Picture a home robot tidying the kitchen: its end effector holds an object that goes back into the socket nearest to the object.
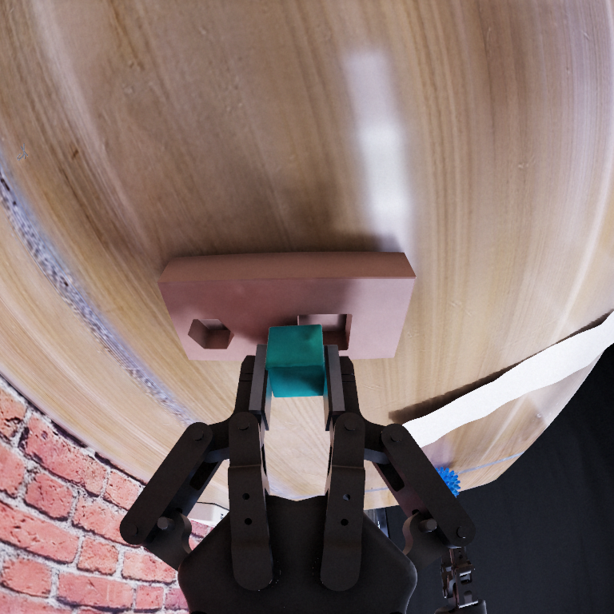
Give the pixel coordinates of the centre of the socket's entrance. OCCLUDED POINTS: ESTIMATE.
[324, 333]

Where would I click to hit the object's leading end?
[297, 342]

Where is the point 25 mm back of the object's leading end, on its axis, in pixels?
[296, 381]

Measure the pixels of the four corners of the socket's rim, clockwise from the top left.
[297, 314], [352, 313], [347, 350], [299, 351]

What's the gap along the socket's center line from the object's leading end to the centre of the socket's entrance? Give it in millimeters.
4.0 mm

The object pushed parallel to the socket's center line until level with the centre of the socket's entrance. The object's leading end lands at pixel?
[297, 336]

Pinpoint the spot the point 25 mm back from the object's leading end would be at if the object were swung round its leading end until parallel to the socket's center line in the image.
[297, 381]

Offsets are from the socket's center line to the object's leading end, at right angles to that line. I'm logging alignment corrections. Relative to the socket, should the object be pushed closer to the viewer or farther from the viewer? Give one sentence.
It should be pushed closer to the viewer.

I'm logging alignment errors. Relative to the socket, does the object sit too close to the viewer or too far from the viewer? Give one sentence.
It sits too far from the viewer.

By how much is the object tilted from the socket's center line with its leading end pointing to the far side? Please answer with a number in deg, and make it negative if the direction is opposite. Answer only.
0.1

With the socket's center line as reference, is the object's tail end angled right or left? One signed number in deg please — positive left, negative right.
0.2

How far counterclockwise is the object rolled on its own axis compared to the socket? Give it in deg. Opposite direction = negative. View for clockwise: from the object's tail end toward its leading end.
3.5

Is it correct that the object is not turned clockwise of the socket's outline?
Yes

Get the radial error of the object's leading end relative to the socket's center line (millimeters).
14.3 mm
